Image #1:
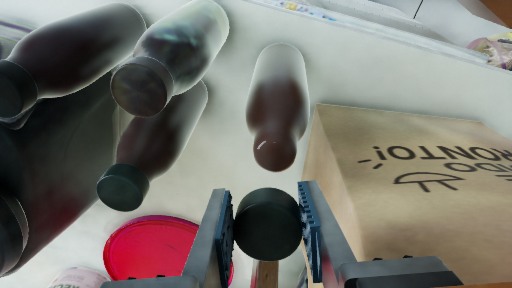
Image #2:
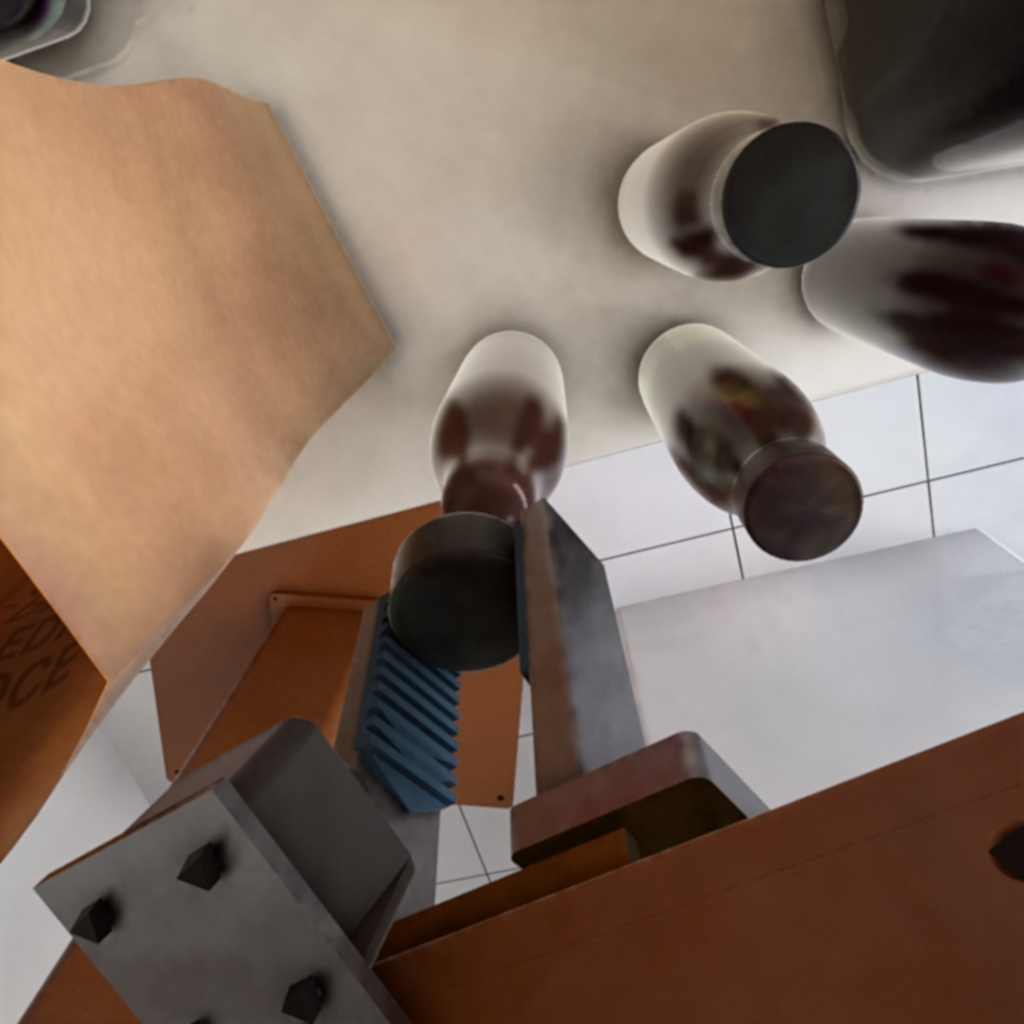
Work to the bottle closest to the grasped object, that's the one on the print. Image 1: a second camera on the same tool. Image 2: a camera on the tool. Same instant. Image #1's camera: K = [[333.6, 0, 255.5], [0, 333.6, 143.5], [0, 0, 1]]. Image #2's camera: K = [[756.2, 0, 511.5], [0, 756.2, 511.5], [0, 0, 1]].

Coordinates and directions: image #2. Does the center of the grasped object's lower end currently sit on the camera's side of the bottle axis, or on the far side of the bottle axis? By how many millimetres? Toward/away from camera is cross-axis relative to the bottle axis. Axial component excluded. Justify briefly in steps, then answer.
Image #2: leading end at [465, 572], bottle at [486, 514]
Image #1: leading end at [268, 215], bottle at [274, 157]
Let g be the gap along the axis, d the offset away from image #2's camera, and s the offset to the right in image #2
s ≈ -2.0 mm
In image #2 it looks 13.4 mm out along the axis: 0.38 g + 0.92 d + 0.01 s = 13.4
In image #1 it looks 28.4 mm out along the axis: 0.55 g - 0.63 d - 0.55 s = 28.4
Solving: g = 45.0 mm, d = -4.0 mm
Answer: 4.0 mm to the camera's side

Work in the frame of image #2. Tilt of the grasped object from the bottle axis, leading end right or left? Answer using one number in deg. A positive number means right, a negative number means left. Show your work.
Leading end at [465, 572]
10 mm back along its center line: [466, 600]
If it were straight, that would be at [461, 594]
The difference has a component of 6.9 px right
At about 4.86 px/mm, that's 6.9 / 4.86 = 1.4 mm
Its rear end leans asin(1.4 / 10) = 8° that way, so its leading end points left
Answer: -8

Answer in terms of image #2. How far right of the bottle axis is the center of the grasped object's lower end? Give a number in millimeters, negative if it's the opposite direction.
-2.0

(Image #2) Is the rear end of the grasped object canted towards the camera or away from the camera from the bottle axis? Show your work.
Leading end at [465, 572]
10 mm back along its center line: [466, 600]
If it were straight, that would be at [461, 594]
The difference has a component of 5.9 px away from the camera
At about 4.27 px/mm, that's 5.9 / 4.27 = 1.4 mm
Its rear end leans asin(1.4 / 10) = 8° that way, so its leading end points towards the camera
Answer: Away
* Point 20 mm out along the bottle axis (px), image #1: [273, 177]
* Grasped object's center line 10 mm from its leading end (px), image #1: [267, 227]
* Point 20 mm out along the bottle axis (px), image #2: [480, 544]
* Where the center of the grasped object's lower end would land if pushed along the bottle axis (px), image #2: [482, 498]
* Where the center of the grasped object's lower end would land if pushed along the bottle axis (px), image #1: [272, 163]
